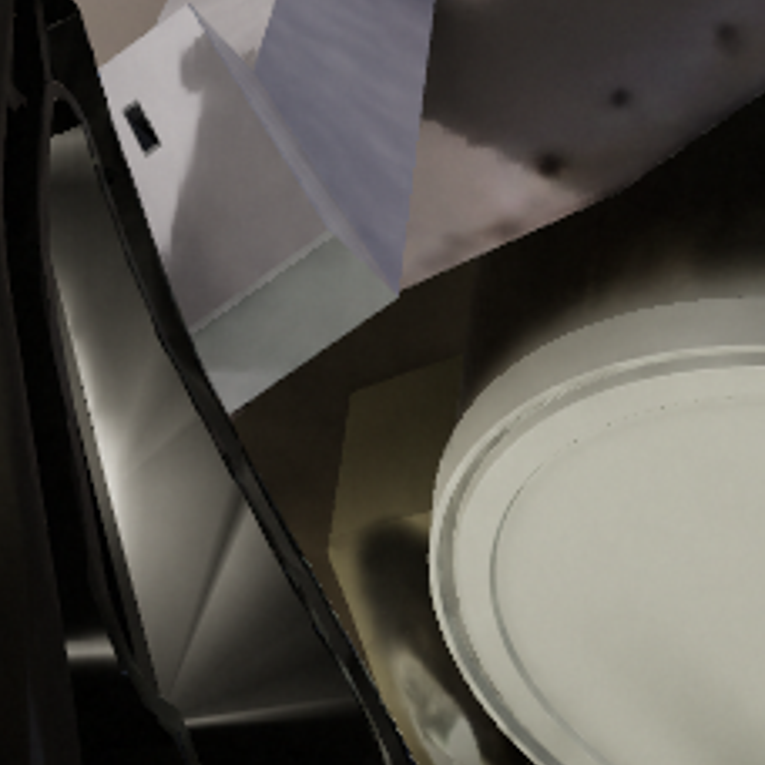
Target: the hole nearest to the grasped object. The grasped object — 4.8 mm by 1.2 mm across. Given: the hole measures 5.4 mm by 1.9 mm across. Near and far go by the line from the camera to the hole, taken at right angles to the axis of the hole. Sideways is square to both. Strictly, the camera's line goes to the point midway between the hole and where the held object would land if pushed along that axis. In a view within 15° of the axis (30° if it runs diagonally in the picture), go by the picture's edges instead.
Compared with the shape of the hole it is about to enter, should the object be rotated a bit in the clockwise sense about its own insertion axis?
No

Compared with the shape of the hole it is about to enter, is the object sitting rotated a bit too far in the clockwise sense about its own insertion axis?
Yes

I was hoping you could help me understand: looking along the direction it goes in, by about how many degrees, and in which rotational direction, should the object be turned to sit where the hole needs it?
12° counterclockwise
